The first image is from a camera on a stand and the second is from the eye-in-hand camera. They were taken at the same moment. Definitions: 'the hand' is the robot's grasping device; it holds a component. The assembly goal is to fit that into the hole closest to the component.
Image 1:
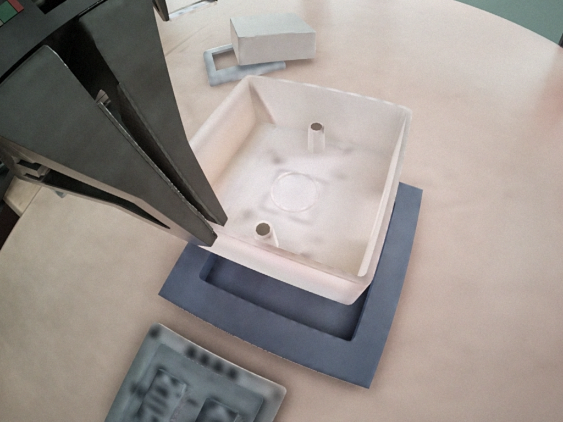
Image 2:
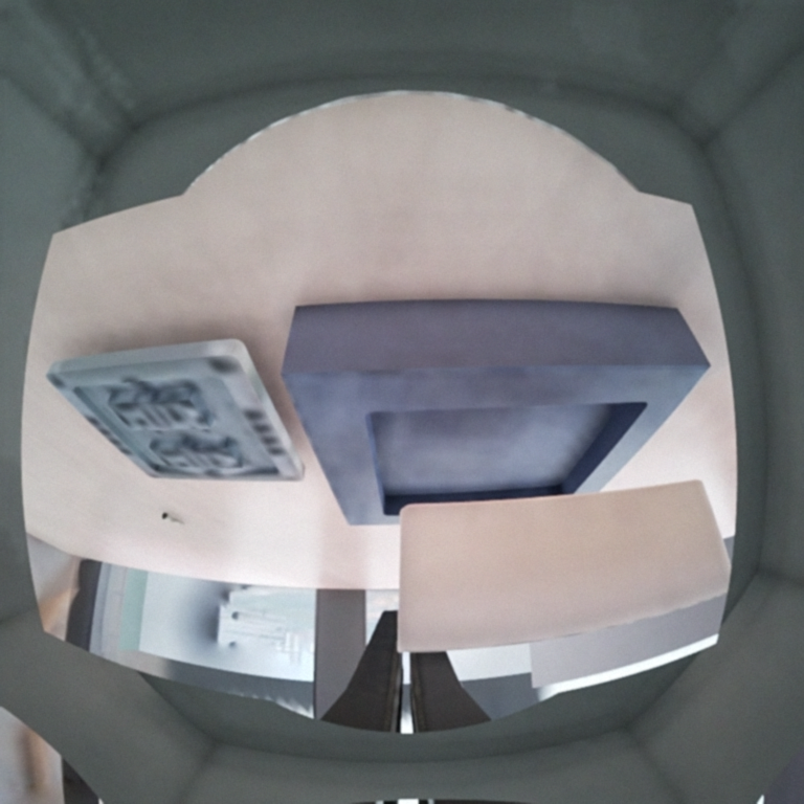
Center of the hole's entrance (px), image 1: (303, 238)
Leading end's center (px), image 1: (295, 193)
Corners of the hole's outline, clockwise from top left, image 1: (265, 160), (396, 200), (352, 342), (197, 277)
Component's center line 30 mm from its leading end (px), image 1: (291, 150)
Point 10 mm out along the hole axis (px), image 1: (303, 229)
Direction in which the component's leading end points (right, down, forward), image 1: [0.09, 0.51, 0.85]
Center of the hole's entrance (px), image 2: (494, 473)
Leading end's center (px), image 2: (531, 541)
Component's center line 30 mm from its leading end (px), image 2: (541, 631)
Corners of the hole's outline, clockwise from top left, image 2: (364, 411), (651, 401), (564, 504), (383, 516)
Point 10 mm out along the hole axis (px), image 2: (498, 498)
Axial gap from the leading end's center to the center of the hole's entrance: 29 mm
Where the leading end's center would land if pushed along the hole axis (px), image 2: (518, 463)
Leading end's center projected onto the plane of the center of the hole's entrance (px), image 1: (296, 222)

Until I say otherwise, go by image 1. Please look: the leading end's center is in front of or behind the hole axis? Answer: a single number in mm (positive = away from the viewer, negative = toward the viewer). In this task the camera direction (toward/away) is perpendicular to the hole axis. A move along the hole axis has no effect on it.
10

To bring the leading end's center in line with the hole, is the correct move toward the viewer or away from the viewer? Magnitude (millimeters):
Toward, 10 mm

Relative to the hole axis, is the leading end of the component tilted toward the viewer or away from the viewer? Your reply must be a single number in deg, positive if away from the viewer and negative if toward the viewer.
0

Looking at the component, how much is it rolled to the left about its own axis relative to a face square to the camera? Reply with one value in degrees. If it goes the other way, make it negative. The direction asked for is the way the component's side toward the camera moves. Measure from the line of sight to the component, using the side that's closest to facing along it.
27

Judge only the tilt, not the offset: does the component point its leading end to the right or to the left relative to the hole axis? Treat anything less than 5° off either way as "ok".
ok

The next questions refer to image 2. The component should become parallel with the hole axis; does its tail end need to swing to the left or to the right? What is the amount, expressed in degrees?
0°
